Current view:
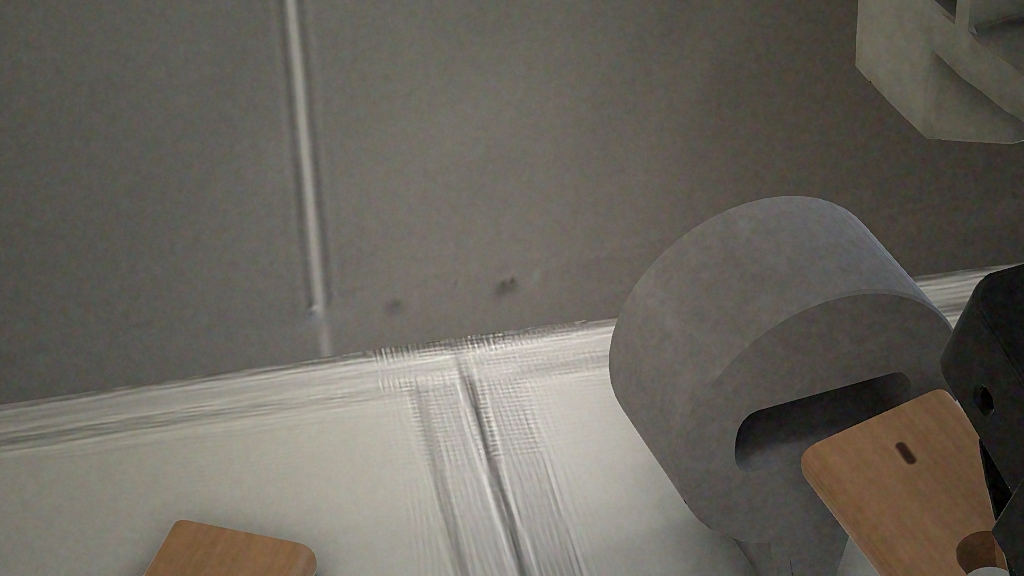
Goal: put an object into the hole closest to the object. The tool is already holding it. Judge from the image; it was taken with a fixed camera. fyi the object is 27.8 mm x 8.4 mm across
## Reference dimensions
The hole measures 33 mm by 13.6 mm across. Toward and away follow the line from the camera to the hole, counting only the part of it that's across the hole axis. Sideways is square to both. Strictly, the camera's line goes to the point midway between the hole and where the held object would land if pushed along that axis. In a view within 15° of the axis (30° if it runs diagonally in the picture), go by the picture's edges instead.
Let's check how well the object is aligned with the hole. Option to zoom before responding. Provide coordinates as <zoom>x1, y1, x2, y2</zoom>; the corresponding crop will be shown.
<zoom>604, 156, 1024, 576</zoom>
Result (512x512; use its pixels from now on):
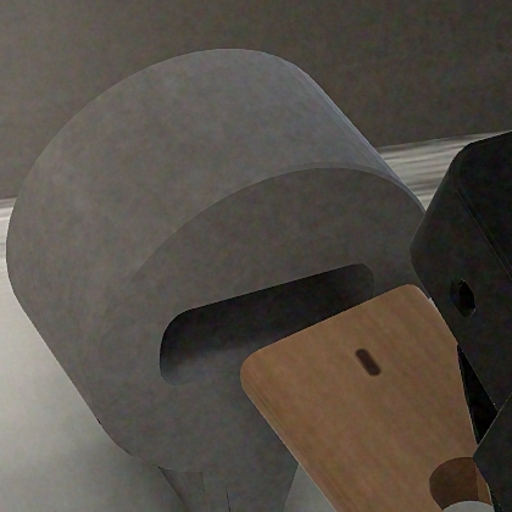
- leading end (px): (332, 339)
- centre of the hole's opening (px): (267, 324)
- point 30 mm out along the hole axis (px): (376, 464)
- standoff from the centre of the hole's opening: 8.7 mm
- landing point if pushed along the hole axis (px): (301, 301)
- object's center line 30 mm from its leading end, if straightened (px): (446, 483)
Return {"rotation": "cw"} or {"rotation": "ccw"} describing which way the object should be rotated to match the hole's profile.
{"rotation": "cw"}
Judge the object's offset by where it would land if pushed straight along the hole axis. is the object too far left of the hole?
no
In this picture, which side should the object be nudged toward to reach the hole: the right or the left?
It should be nudged toward the left.
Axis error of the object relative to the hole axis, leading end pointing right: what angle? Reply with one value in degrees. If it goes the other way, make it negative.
-1
